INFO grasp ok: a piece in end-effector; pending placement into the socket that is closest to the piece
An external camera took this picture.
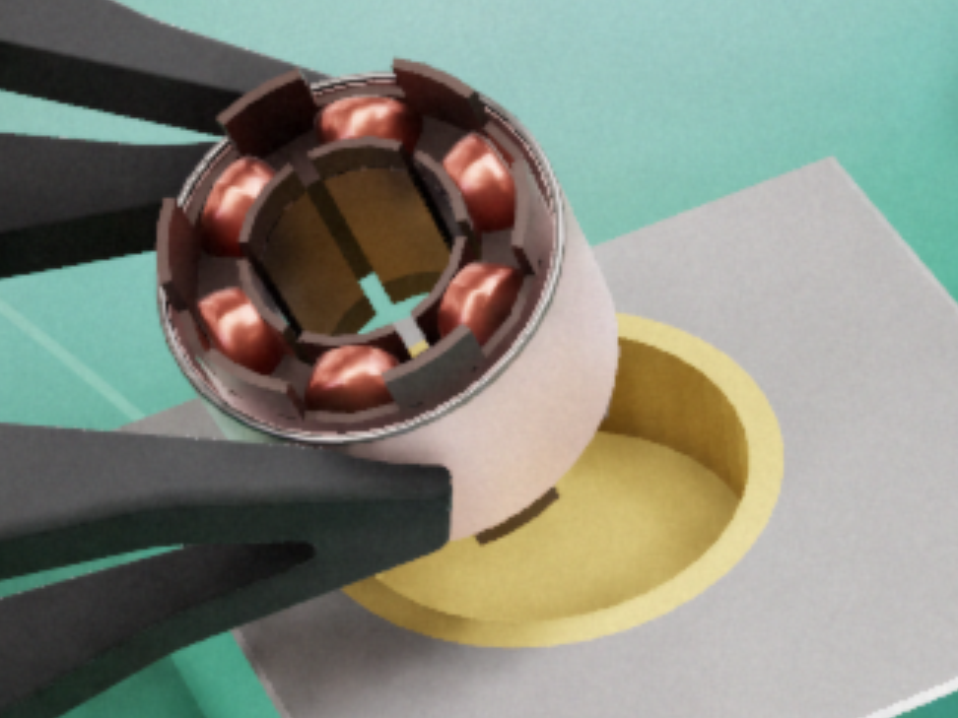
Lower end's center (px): (438, 394)
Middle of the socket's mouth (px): (541, 471)
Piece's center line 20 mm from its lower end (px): (392, 313)
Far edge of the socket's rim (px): (517, 334)
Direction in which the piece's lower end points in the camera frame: [0.19, 0.43, 0.88]
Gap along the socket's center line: 14 mm
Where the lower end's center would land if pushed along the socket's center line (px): (453, 485)

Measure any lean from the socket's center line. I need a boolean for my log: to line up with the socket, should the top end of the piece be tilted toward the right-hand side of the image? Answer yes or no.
yes

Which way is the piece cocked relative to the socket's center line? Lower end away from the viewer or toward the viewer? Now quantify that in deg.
19° away

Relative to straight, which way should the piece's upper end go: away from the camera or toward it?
Its upper end should go away from the camera.
